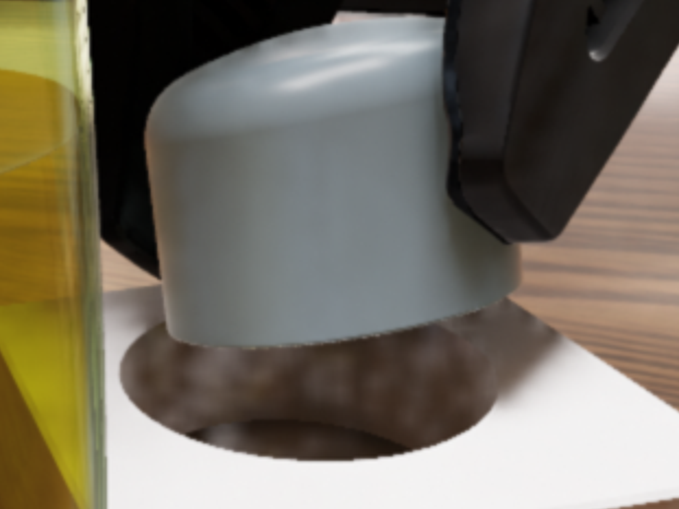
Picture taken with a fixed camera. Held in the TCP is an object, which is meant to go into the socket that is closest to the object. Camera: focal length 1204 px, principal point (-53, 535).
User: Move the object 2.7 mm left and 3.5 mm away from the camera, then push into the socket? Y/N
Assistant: No. That move goes the wrong way. Tilt the object's top 11° right and 11° towards the camera, pivoting on its lower end. Move the object 2.7 mm left and 3.5 mm towards the camera. Then slide it straight in.
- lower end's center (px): (337, 303)
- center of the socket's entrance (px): (302, 369)
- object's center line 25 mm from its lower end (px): (312, 42)
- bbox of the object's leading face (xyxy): [167, 263, 523, 349]
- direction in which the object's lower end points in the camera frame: [0.20, 0.92, 0.32]
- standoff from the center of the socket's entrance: 5.9 mm
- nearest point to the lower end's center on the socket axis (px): (307, 316)
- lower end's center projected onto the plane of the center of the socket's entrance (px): (331, 356)
